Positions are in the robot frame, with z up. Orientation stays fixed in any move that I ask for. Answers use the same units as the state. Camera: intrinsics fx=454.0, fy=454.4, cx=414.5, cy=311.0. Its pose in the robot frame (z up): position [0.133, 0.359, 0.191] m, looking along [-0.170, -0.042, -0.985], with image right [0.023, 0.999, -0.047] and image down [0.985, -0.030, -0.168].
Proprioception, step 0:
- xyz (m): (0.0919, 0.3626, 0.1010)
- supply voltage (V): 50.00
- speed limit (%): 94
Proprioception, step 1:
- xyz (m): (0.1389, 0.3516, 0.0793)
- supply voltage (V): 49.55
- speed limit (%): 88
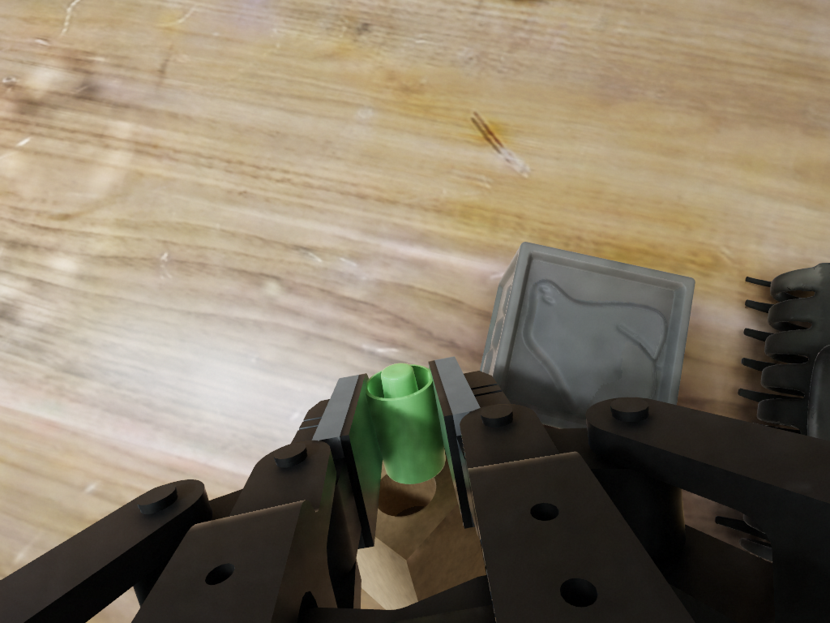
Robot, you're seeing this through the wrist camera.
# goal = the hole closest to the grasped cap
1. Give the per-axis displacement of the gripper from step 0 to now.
(0.0470, -0.0110, -0.0217)

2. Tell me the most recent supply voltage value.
49.55 V
